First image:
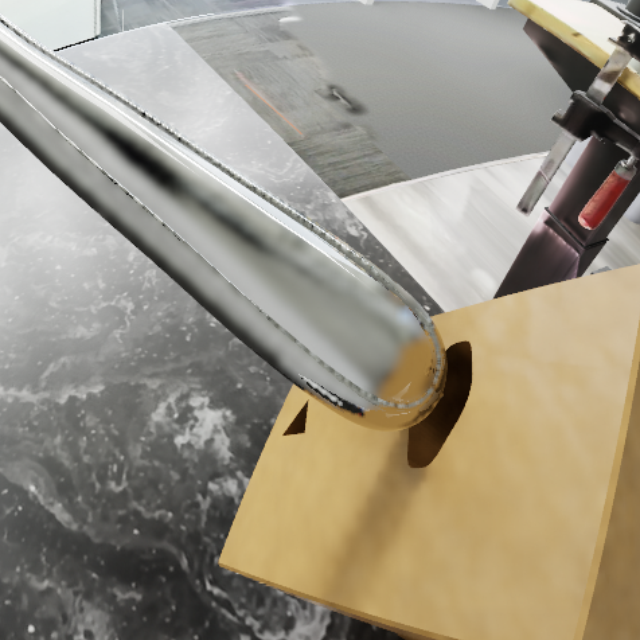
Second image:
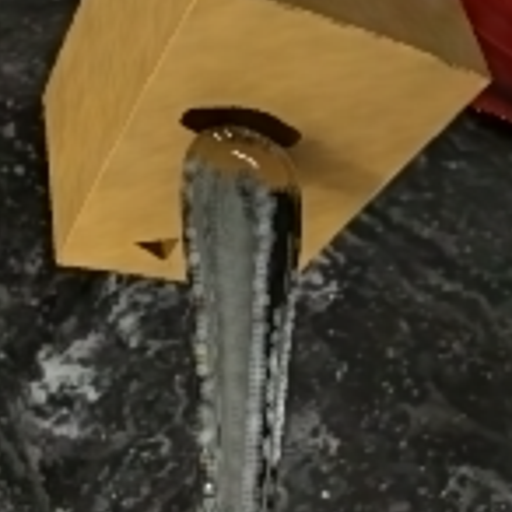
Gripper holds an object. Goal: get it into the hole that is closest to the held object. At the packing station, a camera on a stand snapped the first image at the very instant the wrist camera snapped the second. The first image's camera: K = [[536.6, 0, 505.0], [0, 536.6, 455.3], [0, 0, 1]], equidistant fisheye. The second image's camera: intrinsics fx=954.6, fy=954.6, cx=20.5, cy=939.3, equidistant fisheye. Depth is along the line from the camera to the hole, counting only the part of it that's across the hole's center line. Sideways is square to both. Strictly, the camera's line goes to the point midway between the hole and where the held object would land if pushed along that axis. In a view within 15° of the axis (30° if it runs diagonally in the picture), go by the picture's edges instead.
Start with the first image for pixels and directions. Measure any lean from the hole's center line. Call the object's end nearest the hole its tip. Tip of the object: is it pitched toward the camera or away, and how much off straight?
Toward, 9°
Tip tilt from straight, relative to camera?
9° toward the camera.
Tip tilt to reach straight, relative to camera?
9° away from the camera.
